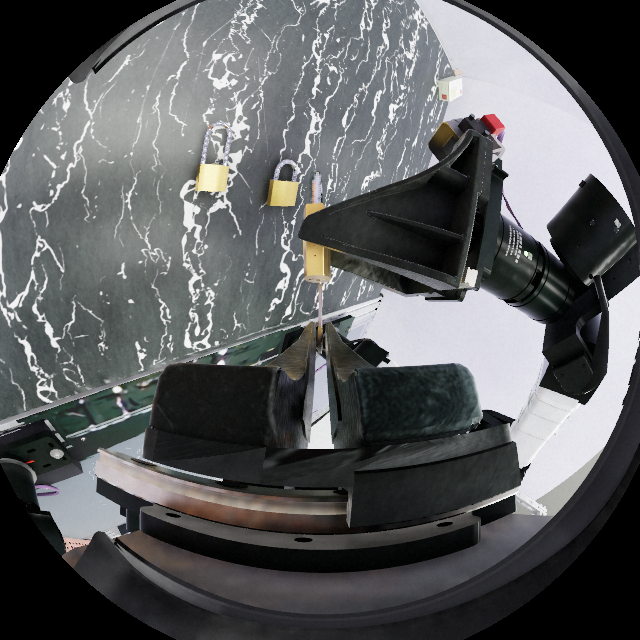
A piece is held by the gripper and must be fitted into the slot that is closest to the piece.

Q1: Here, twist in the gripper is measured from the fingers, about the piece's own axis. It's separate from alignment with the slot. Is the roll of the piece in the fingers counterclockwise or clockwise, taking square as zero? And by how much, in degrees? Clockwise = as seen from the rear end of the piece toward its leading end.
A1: Hard to tell from this view: probably between 30° clockwise and 23° counterclockwise. I'd look again from closer, or from another side.
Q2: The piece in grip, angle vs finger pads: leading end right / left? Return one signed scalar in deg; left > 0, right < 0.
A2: -1
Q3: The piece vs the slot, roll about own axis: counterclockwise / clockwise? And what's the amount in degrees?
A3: Unclear from this view: somewhere between 29° clockwise and 24° counterclockwise. I'd look again from closer, or from another side.
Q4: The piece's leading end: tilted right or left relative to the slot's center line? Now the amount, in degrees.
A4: right, 1°
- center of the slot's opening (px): (317, 280)
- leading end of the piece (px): (320, 283)
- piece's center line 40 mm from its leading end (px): (320, 350)
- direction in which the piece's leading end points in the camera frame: [0.00, -1.00, -0.02]
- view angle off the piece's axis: 83°
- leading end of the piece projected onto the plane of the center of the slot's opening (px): (320, 280)
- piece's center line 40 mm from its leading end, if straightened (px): (321, 349)
